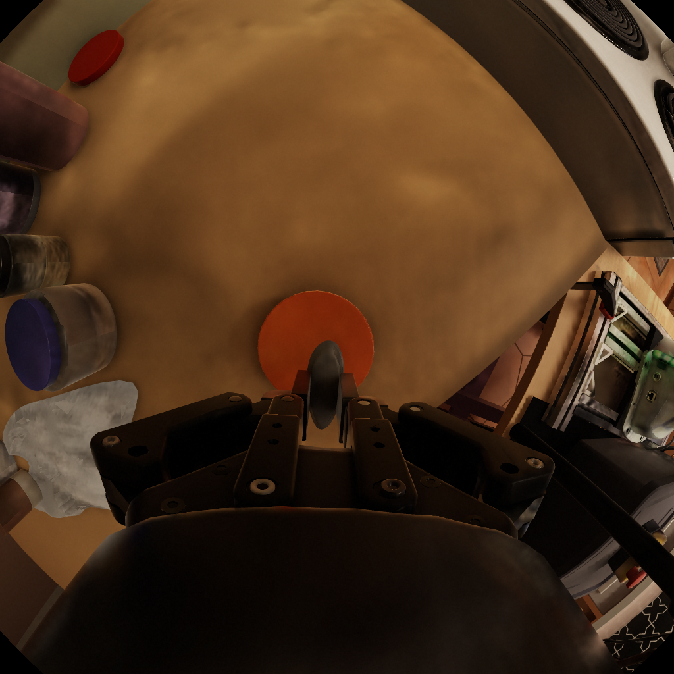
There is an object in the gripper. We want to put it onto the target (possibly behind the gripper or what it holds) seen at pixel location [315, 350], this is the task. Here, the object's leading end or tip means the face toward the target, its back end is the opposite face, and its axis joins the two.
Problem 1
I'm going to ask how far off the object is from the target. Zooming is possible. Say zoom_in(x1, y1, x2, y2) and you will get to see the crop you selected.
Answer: zoom_in(200, 220, 480, 500)
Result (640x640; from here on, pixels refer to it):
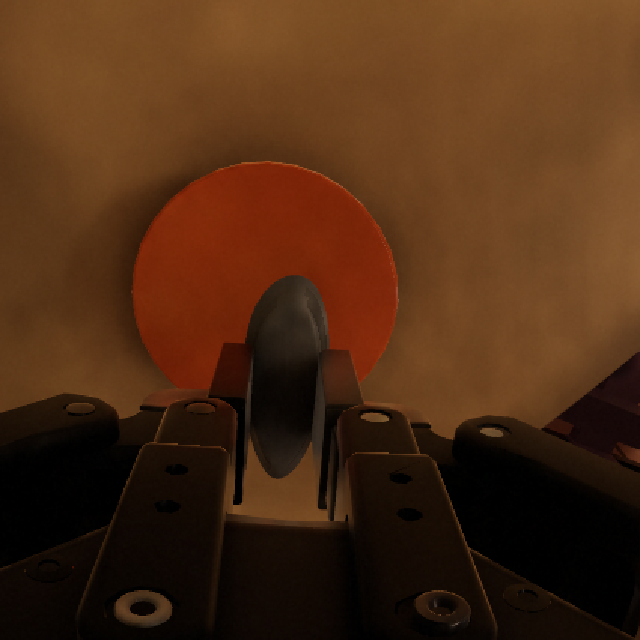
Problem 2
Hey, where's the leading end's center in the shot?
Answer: [285, 382]
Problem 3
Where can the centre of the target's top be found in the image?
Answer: [263, 298]
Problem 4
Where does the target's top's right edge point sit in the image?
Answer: [396, 316]
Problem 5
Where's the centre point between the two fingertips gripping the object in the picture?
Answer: [284, 395]
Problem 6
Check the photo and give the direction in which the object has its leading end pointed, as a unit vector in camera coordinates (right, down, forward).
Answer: [-0.02, -0.22, 0.97]
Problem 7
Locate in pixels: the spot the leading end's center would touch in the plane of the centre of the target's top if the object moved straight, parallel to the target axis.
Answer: [289, 324]
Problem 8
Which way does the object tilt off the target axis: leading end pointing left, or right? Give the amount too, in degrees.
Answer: left, 1°
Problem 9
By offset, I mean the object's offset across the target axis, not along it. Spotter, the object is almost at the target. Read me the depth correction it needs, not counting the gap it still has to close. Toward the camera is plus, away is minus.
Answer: +7 mm
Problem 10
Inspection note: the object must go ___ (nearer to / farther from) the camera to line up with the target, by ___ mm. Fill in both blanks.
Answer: Nearer to, 7 mm
